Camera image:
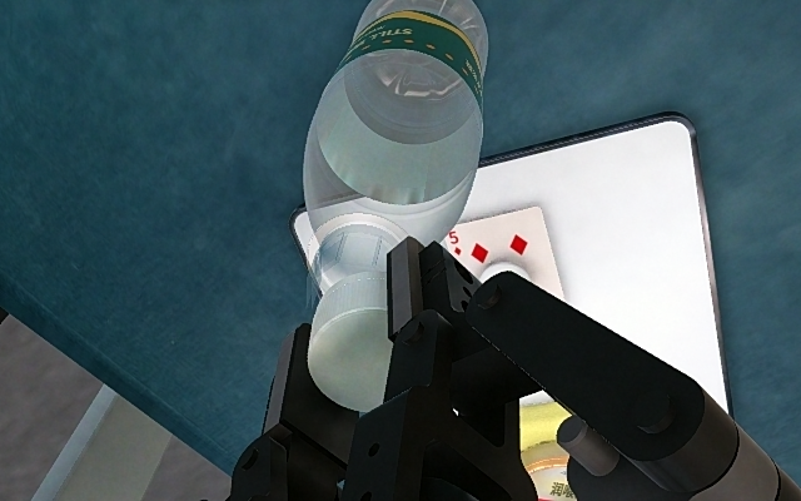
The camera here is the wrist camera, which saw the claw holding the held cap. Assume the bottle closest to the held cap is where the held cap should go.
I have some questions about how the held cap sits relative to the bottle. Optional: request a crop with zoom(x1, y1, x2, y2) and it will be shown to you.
zoom(200, 220, 440, 460)
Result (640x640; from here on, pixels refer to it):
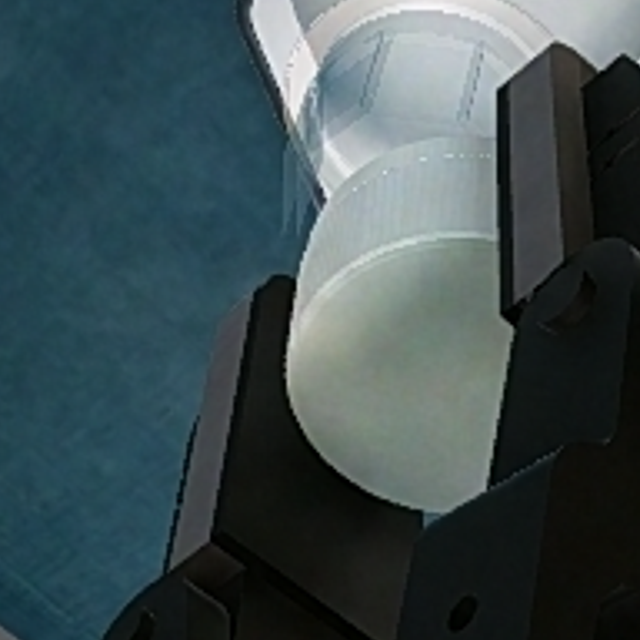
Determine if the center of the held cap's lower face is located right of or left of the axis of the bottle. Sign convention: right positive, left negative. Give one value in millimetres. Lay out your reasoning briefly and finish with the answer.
Leading end at [468, 272], bottle at [407, 213]
Gap along the axis ≈ 4.3 mm
Pushed straight on, it lands at [474, 244]
Its miss has a component of 72.2 px right
Scale that way ≈ 10.49 px/mm
Offset = 72.2 / 10.49 = 6.9 mm
=> 6.9
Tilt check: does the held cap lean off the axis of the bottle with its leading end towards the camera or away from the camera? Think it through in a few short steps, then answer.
If it were straight, the held cap would be seen about 38° from end-on
It's seen about 36° from end-on
Its rear end leans 38 - 36 = 2° towards the camera, so its leading end points away from the camera
=> Away
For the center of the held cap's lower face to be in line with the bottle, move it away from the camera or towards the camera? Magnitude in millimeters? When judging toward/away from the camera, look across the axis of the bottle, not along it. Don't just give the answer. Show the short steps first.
Leading end at [468, 272], bottle at [407, 213]
Gap along the axis ≈ 4.3 mm
Pushed straight on, it lands at [474, 244]
Its miss has a component of 14.3 px away from the camera
Scale that way ≈ 8.4 px/mm
Offset = 14.3 / 8.4 = 1.7 mm
=> Towards, 1.7 mm
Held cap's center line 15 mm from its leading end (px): [465, 373]
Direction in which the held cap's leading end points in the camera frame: [-0.01, -0.51, 0.86]
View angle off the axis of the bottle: 37°
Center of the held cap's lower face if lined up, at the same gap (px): [400, 241]
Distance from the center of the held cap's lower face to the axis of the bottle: 7.1 mm
